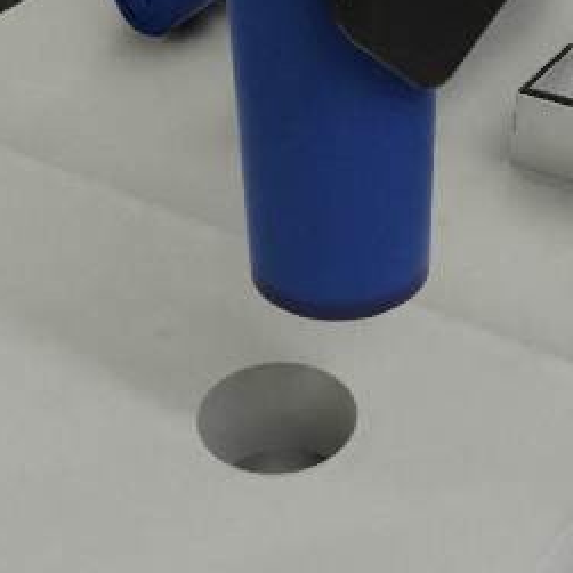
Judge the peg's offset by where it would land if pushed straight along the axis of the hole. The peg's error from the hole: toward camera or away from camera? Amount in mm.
Toward camera, 4 mm.

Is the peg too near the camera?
Yes

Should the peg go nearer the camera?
No

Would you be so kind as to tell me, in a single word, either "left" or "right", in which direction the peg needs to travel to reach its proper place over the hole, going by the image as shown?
left

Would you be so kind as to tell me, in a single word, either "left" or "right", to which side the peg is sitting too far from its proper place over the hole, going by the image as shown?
right
